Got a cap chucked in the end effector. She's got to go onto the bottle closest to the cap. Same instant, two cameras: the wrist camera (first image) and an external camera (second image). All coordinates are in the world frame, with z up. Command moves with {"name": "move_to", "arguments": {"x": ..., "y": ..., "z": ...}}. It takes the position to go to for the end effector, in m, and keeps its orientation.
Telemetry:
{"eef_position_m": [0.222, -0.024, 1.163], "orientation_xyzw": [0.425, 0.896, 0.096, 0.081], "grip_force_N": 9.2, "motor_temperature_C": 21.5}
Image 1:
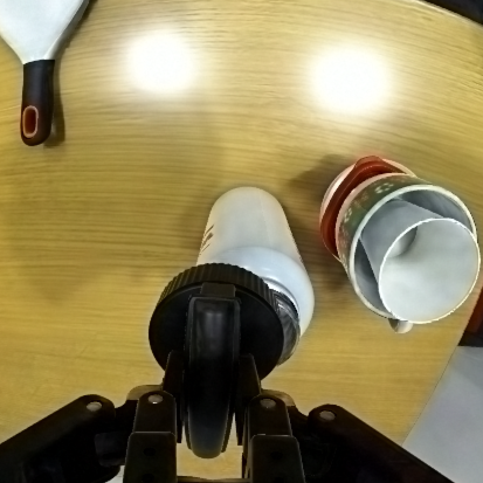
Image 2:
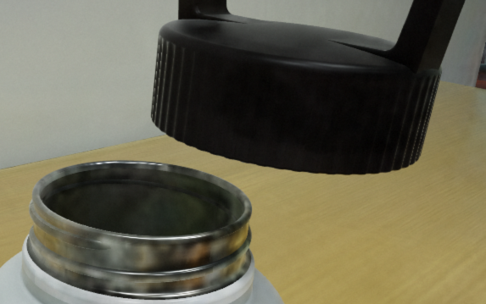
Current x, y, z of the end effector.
[0.222, -0.024, 1.163]
